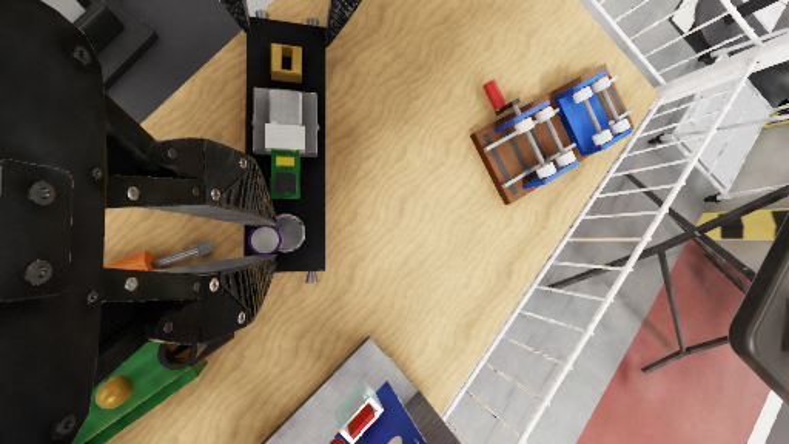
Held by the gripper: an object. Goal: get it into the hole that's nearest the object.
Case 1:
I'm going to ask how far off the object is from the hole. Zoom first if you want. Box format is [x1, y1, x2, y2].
[200, 180, 360, 340]
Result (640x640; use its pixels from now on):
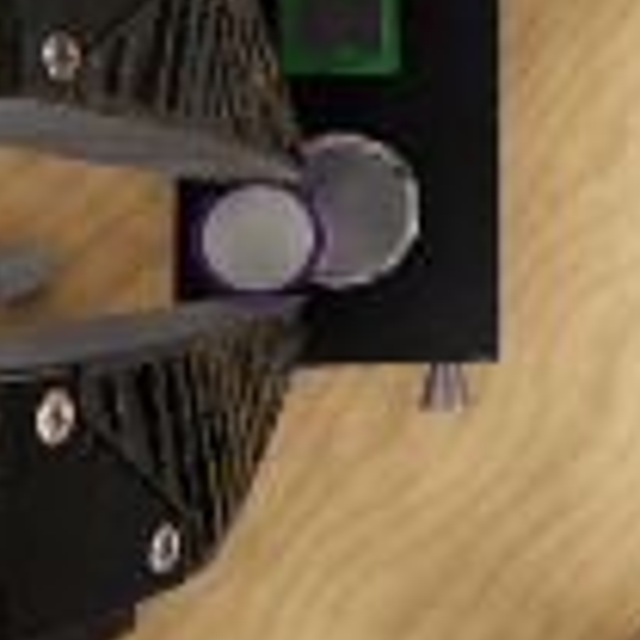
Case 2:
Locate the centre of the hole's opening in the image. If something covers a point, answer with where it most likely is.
[340, 209]
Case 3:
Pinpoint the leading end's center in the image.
[264, 238]
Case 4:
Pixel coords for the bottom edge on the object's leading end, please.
[263, 300]
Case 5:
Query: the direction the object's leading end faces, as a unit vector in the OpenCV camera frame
[-0.27, 0.06, 0.96]
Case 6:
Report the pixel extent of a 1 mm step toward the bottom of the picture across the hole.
6.7
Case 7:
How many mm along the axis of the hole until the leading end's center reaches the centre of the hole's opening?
Hard to tell when looking along the axis: probably 0 to 9 mm. A side view would help.
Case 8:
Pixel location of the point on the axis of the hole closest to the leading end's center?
[339, 209]
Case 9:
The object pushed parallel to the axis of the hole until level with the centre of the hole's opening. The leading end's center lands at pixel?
[265, 238]
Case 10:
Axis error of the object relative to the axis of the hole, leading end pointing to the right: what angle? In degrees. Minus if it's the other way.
0
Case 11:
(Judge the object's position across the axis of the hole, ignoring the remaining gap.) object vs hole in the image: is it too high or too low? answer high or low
low
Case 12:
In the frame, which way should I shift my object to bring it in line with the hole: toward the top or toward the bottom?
top
